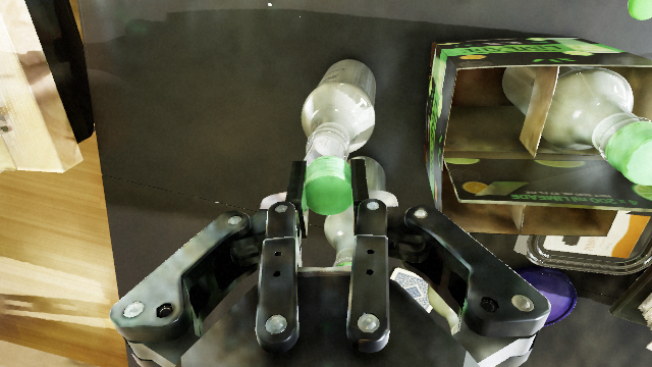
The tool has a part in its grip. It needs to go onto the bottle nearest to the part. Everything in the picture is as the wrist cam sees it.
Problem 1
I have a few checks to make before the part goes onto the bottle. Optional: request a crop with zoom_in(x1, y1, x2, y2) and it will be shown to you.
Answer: zoom_in(270, 130, 380, 240)
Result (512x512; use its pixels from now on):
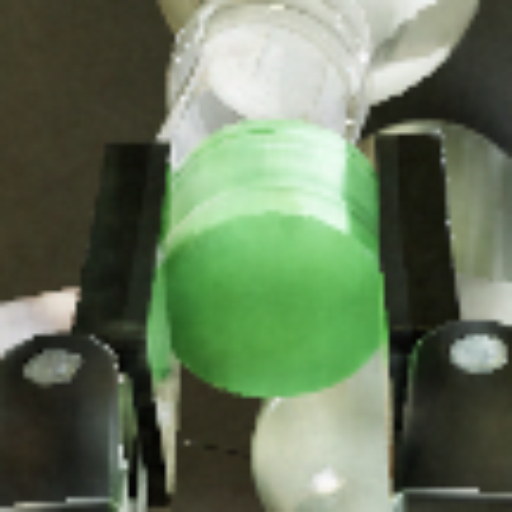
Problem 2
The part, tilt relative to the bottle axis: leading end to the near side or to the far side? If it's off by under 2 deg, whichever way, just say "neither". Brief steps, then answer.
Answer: Leading end at [274, 212]
10 mm back along its center line: [274, 267]
If it were straight, that would be at [262, 256]
The difference has a component of 7.8 px to the far side
At about 8.11 px/mm, that's 7.8 / 8.11 = 1.0 mm
Its tail end leans asin(1.0 / 10) = 6° that way, so its leading end points to the near side
=> Near side
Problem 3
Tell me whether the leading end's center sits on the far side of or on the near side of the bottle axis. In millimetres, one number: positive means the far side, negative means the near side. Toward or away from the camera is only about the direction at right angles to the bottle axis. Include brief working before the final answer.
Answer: Leading end at [274, 212], bottle at [246, 152]
Gap along the axis ≈ 3.6 mm
Pushed straight on, it lands at [278, 197]
Its miss has a component of 33.7 px to the far side
Scale that way ≈ 7.89 px/mm
Offset = 33.7 / 7.89 = 4.3 mm
=> +4.3
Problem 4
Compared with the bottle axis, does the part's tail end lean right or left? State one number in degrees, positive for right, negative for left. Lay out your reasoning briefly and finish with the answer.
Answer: Leading end at [274, 212]
10 mm back along its center line: [274, 267]
If it were straight, that would be at [262, 256]
The difference has a component of 14.8 px right
At about 9.34 px/mm, that's 14.8 / 9.34 = 1.6 mm
Its tail end leans asin(1.6 / 10) = 9° that way, so its leading end points left
=> +9
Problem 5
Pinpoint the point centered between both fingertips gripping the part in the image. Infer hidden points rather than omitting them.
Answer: [275, 205]
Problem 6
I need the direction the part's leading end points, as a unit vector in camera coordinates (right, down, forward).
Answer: [0.01, -0.60, 0.80]
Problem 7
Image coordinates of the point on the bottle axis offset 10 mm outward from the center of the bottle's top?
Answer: [232, 193]
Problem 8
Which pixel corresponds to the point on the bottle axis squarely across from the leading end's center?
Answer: [241, 166]
